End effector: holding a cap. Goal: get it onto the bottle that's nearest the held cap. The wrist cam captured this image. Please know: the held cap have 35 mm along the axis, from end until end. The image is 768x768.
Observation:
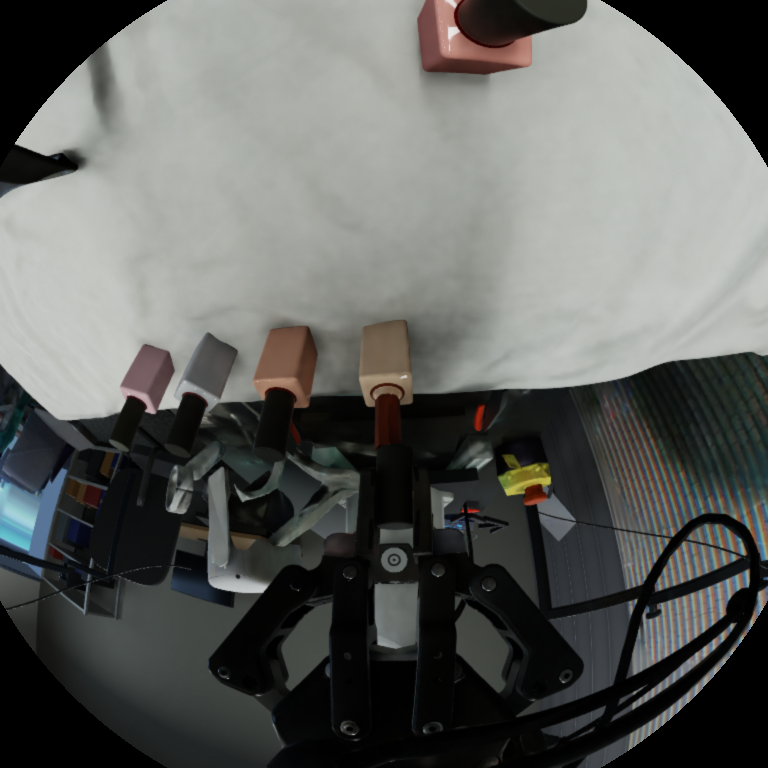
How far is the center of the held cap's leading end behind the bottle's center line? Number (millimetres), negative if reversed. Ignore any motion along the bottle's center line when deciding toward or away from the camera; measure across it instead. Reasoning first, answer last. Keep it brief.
Leading end at x=395, y=451, bottle at x=388, y=449
Gap along the axis ≈ 2.5 mm
Pushed straight on, it lands at x=395, y=446
Its miss has a component of 3.0 px toward the viewer
Scale that way ≈ 0.94 px/mm
Offset = 3.0 / 0.94 = 3.2 mm
=> -3.2

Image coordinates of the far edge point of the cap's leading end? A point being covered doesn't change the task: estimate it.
x=395, y=458

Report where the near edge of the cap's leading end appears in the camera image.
x=395, y=443

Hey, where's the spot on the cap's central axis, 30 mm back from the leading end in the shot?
x=395, y=515

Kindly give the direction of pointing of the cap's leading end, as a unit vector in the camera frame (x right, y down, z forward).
[0.01, -0.79, 0.61]

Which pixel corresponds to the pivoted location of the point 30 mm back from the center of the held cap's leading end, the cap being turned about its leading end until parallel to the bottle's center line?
x=397, y=515

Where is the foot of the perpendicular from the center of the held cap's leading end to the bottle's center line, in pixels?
x=388, y=454
